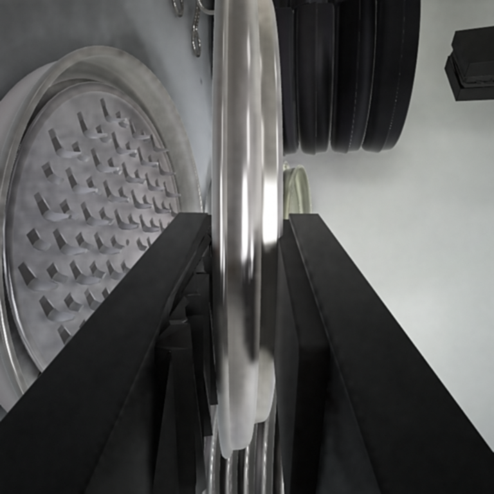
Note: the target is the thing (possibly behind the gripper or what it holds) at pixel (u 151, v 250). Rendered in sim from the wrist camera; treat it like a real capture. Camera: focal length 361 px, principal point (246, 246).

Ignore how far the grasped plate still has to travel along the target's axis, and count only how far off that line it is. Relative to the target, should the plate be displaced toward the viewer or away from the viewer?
Away from the viewer
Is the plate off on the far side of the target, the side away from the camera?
No
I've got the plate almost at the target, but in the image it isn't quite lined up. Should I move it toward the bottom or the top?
bottom
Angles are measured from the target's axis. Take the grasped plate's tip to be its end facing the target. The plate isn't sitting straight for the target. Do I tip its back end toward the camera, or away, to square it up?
Toward
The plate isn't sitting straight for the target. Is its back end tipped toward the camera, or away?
Away
